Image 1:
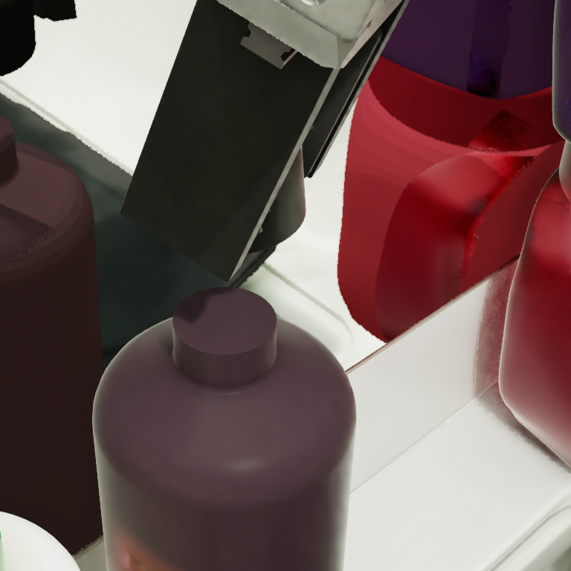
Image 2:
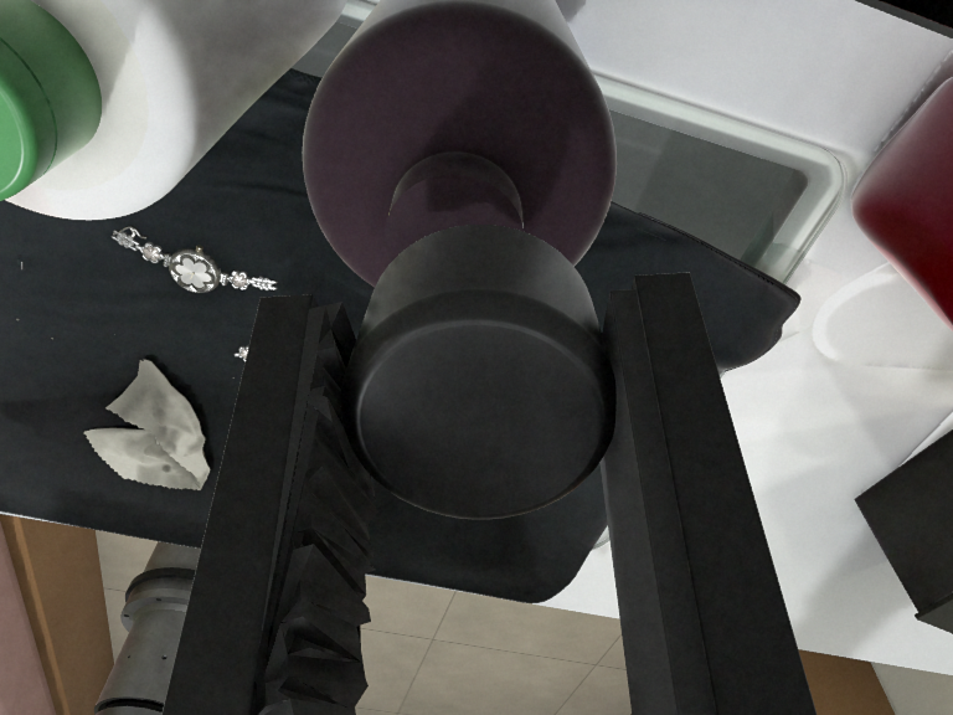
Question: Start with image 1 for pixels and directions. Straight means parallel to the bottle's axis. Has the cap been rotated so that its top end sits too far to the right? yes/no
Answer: no
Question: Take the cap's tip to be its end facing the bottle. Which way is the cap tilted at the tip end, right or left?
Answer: Right
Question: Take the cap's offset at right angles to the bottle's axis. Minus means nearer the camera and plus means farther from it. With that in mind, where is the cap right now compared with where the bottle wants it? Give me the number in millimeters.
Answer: +4.6 mm
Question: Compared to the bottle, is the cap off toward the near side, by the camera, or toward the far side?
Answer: Toward the far side, 4.6 mm.
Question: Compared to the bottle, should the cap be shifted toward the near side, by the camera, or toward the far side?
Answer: Toward the near side, 4.6 mm.
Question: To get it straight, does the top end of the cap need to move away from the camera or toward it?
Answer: Toward
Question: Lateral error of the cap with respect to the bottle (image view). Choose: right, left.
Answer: Right
